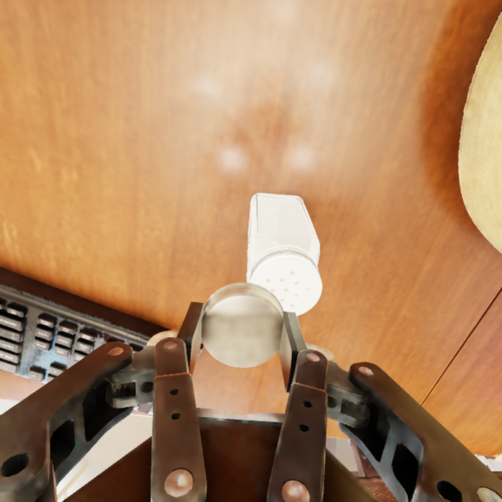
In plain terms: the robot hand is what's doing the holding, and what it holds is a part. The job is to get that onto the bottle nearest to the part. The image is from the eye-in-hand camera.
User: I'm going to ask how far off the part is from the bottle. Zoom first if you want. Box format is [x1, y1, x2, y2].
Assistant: [130, 130, 420, 420]
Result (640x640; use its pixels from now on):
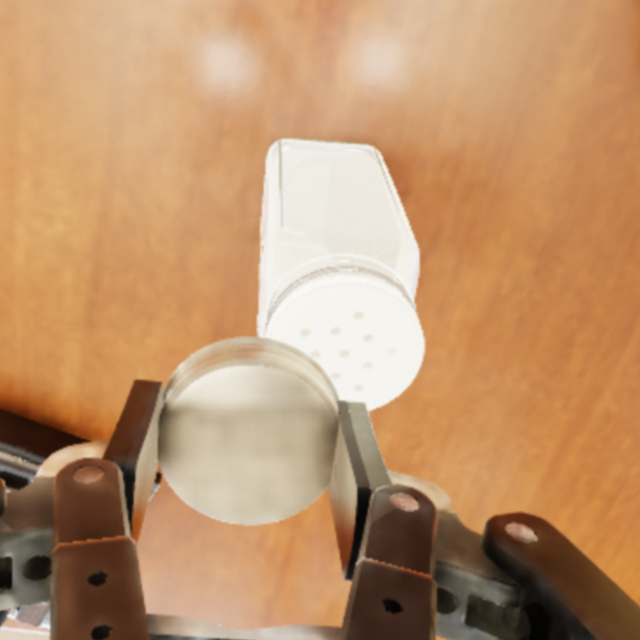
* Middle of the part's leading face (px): [250, 420]
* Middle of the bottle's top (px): [344, 354]
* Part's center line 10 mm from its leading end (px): [249, 442]
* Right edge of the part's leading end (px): [342, 416]
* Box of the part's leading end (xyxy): [158, 335, 342, 500]
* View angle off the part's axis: 29 deg
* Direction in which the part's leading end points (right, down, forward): [0.00, -0.28, 0.96]
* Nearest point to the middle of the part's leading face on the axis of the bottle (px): [348, 381]
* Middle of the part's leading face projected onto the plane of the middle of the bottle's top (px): [251, 392]
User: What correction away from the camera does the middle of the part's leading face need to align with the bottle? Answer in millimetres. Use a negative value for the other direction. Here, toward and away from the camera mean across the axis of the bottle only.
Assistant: -11
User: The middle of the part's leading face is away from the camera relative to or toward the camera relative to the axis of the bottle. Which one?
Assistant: Away
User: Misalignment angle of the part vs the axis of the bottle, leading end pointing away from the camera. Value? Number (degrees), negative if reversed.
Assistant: +12
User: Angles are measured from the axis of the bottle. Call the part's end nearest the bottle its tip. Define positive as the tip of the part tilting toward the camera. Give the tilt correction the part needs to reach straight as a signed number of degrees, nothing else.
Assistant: 12
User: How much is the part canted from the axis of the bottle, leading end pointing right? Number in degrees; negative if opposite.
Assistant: -1
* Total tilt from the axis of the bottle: 12 deg
